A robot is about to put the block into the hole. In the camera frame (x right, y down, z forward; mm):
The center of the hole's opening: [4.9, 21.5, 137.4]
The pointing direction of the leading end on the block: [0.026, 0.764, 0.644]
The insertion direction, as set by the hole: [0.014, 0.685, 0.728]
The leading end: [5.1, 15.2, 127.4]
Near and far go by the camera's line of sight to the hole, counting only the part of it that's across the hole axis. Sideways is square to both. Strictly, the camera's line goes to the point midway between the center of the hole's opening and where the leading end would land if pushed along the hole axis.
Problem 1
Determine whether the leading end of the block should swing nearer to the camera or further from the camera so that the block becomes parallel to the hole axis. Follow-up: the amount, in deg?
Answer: 7 deg further
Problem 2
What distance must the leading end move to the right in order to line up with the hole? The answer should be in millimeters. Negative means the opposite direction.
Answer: -1
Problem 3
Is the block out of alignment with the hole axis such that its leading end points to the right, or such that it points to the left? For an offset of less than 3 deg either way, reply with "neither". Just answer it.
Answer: neither
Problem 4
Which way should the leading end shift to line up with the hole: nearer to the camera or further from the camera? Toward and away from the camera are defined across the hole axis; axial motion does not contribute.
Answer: further
